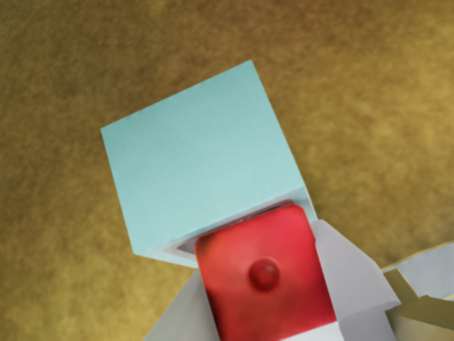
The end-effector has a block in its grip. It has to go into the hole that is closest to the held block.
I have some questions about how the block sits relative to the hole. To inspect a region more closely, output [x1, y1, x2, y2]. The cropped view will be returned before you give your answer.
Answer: [60, 71, 330, 341]
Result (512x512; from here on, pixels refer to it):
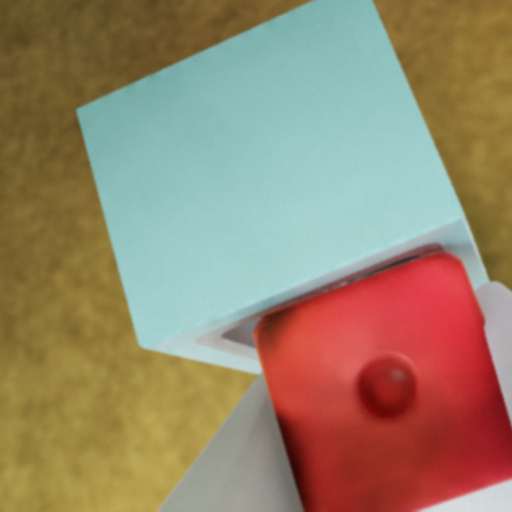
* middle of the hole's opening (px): [340, 310]
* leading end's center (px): [362, 299]
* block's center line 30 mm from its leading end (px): [424, 479]
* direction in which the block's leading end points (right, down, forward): [-0.30, -0.89, 0.35]
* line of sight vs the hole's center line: 78°
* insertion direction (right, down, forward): [-0.32, -0.88, 0.35]
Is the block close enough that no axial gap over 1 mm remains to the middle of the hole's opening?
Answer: yes
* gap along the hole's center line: 1 mm
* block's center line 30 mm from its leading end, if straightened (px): [428, 478]
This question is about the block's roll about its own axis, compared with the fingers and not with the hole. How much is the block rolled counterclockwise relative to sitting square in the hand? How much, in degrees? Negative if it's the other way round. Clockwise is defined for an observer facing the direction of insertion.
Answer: -5
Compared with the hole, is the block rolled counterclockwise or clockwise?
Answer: clockwise
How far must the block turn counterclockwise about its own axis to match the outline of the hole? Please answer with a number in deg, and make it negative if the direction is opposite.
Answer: 5
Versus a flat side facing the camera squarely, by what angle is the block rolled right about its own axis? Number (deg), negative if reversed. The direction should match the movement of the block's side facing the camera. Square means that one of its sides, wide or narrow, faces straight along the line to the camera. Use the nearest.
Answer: -3
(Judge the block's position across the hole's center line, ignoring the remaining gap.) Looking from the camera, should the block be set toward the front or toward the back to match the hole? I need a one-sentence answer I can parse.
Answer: It should be set toward the back.
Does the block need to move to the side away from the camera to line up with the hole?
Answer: Yes
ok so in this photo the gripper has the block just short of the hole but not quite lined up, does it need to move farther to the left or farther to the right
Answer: farther to the left
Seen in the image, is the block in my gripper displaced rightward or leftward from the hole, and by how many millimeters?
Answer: Rightward, 4 mm
